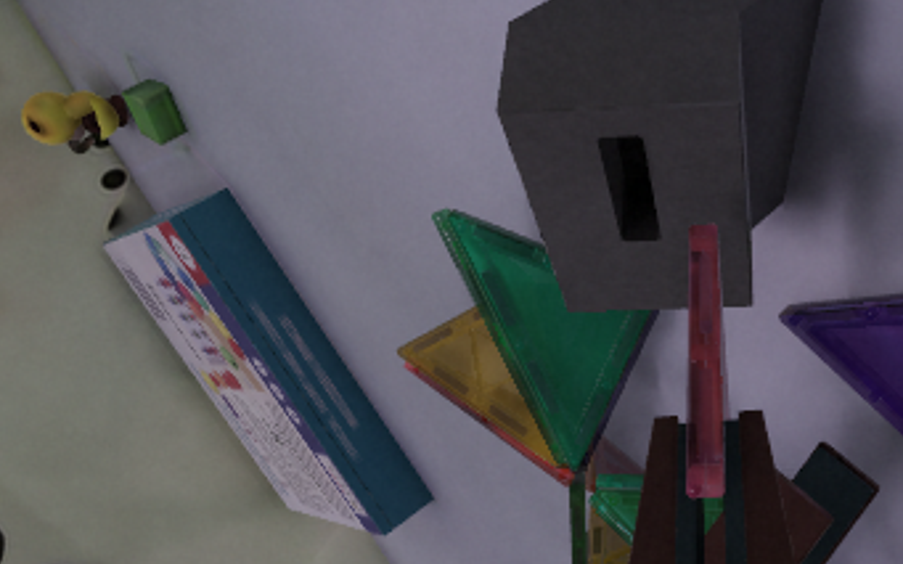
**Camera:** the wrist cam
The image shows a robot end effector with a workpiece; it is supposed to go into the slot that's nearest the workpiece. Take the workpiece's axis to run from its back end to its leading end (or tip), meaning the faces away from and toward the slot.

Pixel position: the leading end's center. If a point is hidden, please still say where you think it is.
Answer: [703, 224]
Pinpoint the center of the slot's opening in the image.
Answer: [631, 192]
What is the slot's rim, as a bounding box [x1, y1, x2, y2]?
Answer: [596, 135, 661, 241]
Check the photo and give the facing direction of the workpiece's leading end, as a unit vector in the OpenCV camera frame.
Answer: [-0.05, -0.97, 0.22]
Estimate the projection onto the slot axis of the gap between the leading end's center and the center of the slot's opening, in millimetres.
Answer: 9.8 mm
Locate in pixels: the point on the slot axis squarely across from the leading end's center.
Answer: [629, 230]
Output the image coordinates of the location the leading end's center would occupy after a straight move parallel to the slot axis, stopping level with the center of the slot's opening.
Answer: [703, 186]
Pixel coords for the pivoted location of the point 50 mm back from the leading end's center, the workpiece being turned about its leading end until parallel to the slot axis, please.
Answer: [702, 453]
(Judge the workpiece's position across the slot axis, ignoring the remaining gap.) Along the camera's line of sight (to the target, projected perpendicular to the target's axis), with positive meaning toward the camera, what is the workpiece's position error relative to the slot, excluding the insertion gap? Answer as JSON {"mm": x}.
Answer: {"mm": 3.2}
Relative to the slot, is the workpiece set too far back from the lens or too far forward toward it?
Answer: Too far forward toward the lens, 3.2 mm.
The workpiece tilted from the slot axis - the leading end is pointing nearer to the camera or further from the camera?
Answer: Nearer
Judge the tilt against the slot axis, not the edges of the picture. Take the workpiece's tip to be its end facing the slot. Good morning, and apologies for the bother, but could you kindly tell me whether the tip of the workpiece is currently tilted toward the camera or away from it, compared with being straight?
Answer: Toward
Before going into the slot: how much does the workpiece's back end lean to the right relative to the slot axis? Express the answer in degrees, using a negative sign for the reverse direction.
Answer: 4
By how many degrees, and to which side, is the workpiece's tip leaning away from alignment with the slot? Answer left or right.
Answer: 4 degrees, left
